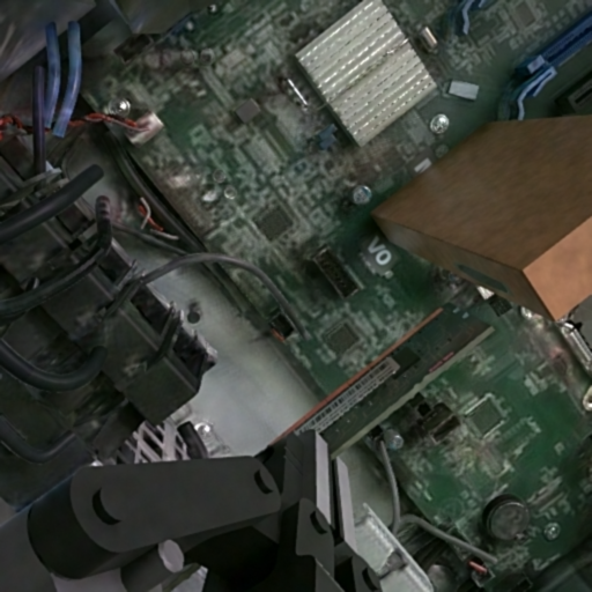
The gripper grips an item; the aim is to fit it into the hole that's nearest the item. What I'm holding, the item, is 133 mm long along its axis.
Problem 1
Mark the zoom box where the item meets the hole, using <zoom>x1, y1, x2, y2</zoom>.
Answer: <zoom>290, 180, 590, 480</zoom>
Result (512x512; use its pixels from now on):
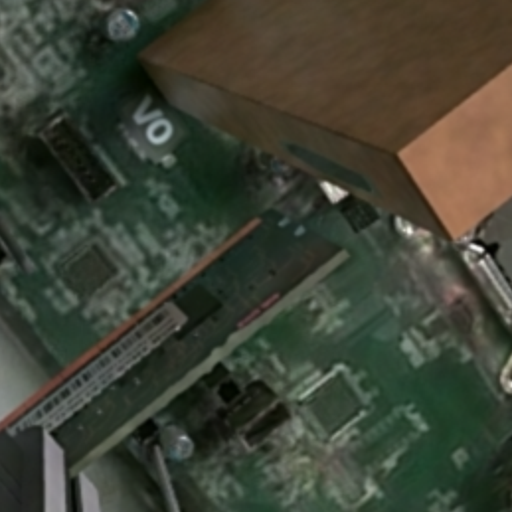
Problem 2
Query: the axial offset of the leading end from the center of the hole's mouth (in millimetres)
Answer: 9
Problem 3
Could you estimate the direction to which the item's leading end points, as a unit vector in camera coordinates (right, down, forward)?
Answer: [0.78, -0.63, -0.01]
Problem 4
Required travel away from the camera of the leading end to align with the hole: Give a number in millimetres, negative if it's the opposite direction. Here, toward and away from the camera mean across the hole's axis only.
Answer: -2
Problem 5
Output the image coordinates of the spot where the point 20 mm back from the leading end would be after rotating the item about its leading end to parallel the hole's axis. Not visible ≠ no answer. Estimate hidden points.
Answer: [211, 303]
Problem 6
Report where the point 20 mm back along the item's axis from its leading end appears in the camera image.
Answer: [212, 305]
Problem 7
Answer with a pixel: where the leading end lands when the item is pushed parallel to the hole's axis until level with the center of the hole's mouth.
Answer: [348, 197]
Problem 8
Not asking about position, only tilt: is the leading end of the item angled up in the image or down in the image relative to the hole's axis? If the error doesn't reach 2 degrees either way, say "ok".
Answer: ok
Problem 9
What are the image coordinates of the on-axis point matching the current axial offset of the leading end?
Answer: [283, 197]
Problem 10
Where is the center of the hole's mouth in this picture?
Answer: [324, 165]
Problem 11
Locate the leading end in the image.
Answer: [306, 229]
